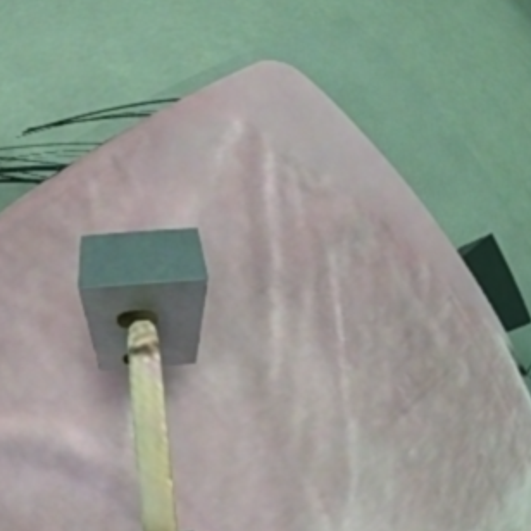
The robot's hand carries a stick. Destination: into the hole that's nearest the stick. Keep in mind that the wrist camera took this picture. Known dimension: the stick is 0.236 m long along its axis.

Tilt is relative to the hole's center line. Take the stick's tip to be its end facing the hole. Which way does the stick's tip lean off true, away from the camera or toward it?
Toward

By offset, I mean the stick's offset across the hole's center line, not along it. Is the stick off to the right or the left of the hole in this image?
The right

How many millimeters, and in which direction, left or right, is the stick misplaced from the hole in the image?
2 mm, right
